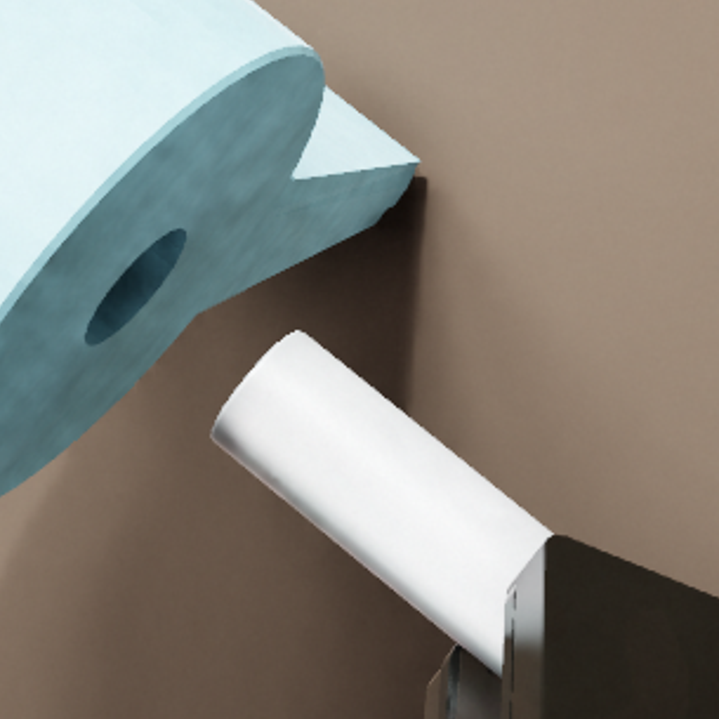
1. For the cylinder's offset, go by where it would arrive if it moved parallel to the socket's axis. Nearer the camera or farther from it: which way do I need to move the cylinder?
Nearer the camera.
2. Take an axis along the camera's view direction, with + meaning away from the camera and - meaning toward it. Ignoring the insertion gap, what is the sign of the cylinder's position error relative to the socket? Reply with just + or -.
+
